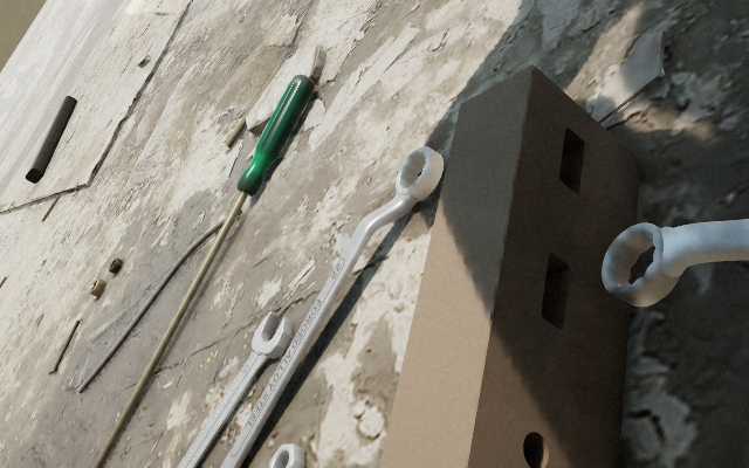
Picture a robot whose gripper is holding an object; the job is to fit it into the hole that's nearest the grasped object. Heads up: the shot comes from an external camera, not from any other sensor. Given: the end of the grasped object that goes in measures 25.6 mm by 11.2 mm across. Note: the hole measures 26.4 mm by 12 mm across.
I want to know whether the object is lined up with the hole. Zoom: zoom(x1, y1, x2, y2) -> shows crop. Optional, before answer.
zoom(439, 158, 749, 468)
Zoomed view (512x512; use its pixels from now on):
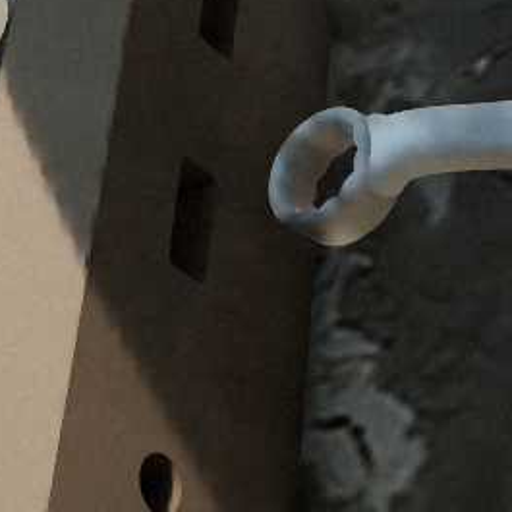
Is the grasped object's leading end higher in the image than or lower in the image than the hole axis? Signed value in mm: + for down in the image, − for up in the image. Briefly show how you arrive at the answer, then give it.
Leading end at (284, 199), hole at (193, 219)
Gap along the axis ≈ 20.9 mm
Pushed straight in, it lands at (201, 223)
Its miss has a component of 5.6 px down in the image
Scale that way ≈ 4.78 px/mm
Offset = 5.6 / 4.78 = 1.2 mm
=> +1.2
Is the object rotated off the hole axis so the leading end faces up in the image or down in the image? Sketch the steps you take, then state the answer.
Leading end at (284, 199)
30 mm back along its center line: (409, 143)
If it were straight, that would be at (420, 160)
The difference has a component of 18.7 px up in the image
At about 5.45 px/mm, that's 18.7 / 5.45 = 3.4 mm
Its rear end leans asin(3.4 / 30) = 7° that way, so its leading end points down in the image
=> down
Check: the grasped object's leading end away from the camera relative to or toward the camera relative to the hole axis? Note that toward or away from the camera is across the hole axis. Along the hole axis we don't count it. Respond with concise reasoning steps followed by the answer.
Leading end at (284, 199), hole at (193, 219)
Gap along the axis ≈ 20.9 mm
Pushed straight in, it lands at (201, 223)
Its miss has a component of 6.4 px away from the camera
Scale that way ≈ 2.81 px/mm
Offset = 6.4 / 2.81 = 2.3 mm
=> away
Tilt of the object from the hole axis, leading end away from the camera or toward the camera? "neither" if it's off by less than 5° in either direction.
neither
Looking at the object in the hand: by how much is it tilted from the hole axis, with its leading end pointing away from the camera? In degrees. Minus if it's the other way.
+3
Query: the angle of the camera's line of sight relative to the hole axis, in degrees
54°
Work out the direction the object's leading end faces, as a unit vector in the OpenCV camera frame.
[-0.56, 0.38, 0.73]
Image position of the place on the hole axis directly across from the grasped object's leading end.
(276, 195)
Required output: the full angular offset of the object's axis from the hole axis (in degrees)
7°
